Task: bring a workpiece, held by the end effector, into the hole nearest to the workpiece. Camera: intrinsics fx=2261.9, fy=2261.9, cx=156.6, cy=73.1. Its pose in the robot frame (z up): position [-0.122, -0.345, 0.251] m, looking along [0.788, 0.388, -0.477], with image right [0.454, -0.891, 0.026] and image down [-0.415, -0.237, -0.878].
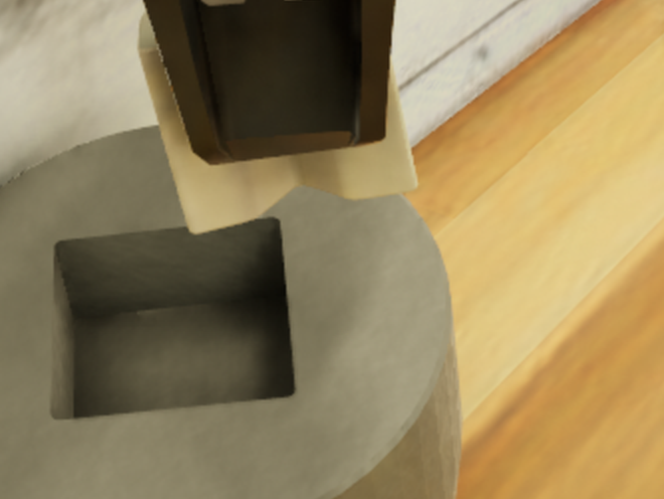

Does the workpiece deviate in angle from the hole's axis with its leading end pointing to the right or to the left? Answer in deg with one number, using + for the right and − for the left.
4
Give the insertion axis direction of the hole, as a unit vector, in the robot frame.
[0.30, -0.04, -0.95]
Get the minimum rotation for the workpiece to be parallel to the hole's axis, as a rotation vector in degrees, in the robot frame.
[7, -5, 3]
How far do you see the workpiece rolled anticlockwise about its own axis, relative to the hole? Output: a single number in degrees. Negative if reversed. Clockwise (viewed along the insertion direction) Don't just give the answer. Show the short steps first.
Across its leading end, its midline runs from [184, 168] to [405, 124]
Matched to the hole, that would run from [184, 165] to [406, 127]
So it's rolled about 3° anticlockwise
Answer: 3
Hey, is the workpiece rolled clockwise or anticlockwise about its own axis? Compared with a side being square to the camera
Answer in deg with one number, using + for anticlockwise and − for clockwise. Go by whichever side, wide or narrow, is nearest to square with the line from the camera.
-4
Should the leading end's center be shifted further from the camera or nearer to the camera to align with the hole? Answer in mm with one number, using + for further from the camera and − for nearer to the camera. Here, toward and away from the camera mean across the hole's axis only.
2.7
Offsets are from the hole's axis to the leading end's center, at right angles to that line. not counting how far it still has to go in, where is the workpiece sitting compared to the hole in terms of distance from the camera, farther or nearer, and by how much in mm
nearer, 2.7 mm
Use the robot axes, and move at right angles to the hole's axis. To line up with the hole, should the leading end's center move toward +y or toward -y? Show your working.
Move to the right ≈ -17.5 mm, along [0.51, -0.84, 0.20]
Move further from the camera ≈ 2.7 mm, along [0.81, 0.54, 0.23]
y: -17.5 × -0.84 + 2.7 × 0.54 = 16.2 mm
Answer: +y
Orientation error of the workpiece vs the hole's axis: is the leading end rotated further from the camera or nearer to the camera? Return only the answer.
nearer
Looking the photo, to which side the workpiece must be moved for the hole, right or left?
Left
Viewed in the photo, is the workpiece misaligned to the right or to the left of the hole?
Right
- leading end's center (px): [294, 146]
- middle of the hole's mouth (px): [169, 315]
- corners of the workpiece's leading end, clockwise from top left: [180, 105], [392, 61], [419, 192], [188, 237]
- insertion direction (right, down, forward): [0.15, 0.72, 0.67]
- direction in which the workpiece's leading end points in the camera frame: [0.23, 0.80, 0.55]
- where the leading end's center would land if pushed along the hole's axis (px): [318, 304]
